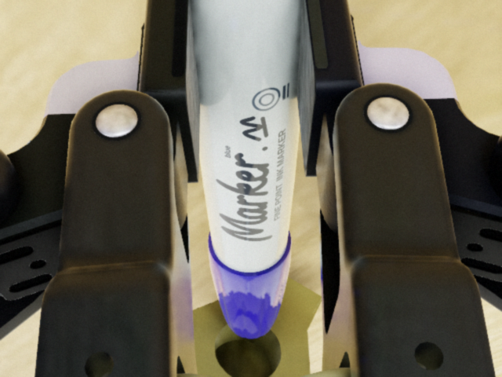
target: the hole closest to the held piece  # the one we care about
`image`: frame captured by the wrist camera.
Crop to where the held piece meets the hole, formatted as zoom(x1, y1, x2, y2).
zoom(120, 87, 410, 377)
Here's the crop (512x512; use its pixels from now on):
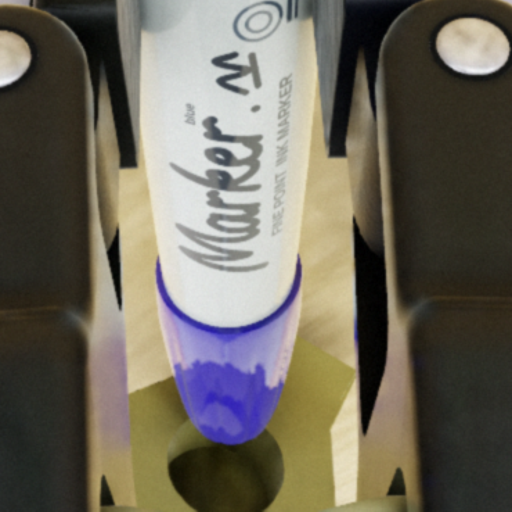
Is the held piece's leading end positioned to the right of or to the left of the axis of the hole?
Left
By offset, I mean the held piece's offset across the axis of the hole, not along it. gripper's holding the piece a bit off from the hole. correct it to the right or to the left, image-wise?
to the right
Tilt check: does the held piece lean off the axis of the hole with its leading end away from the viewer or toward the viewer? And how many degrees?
8° away
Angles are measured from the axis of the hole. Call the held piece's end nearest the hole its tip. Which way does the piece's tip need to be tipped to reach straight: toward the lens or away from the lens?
Toward the lens, by 8°.
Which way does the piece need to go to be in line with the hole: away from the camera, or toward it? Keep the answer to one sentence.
It needs to go toward the camera.
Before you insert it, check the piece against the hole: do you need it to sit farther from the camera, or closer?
Closer
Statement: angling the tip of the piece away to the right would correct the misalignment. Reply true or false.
false
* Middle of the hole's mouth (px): [226, 463]
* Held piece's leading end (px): [230, 404]
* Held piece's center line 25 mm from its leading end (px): [229, 334]
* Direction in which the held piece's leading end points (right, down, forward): [0.01, 0.60, 0.80]
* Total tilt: 11°
